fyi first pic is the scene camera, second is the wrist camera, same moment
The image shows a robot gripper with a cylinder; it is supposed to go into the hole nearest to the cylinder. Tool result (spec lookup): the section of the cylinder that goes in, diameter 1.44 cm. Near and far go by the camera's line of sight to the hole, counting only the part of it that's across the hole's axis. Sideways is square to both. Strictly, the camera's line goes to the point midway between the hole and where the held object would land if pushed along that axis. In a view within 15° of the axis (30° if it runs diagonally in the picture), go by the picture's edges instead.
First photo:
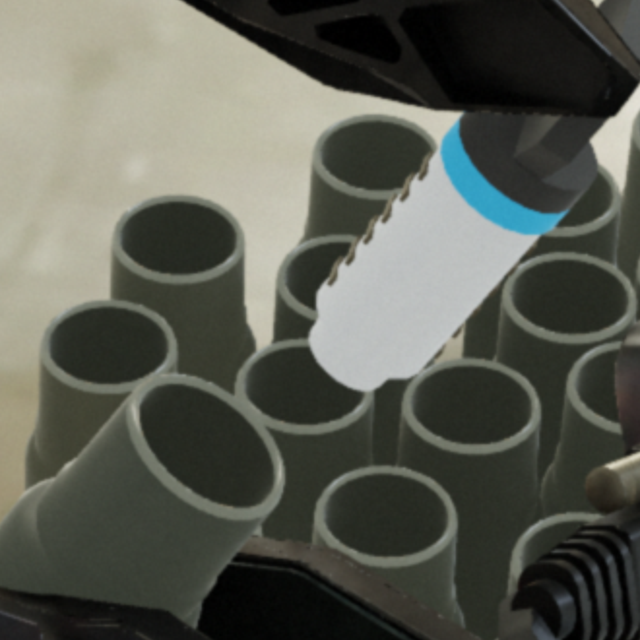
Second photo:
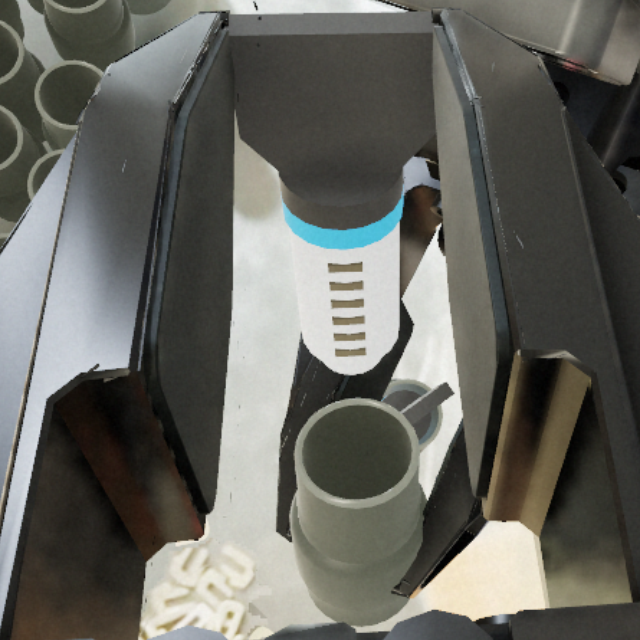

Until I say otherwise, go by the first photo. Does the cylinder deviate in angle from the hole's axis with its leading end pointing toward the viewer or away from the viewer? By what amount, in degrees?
0 deg
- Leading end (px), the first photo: (346, 356)
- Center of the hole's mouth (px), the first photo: (209, 442)
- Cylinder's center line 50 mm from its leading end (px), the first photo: (603, 61)
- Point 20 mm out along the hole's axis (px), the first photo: (302, 331)
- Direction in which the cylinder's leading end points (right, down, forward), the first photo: [-0.55, 0.63, 0.54]
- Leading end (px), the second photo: (351, 348)
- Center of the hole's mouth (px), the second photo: (357, 448)
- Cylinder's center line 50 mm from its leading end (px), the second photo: (336, 83)
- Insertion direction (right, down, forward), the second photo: [-0.05, 0.64, 0.77]
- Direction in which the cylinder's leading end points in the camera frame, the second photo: [-0.04, 0.65, 0.76]
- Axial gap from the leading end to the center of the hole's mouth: 2.04 cm
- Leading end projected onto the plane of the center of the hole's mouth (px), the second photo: (355, 419)
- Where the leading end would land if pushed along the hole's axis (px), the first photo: (250, 468)

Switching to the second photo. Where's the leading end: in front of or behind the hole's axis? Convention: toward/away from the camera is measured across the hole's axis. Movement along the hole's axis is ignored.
Behind
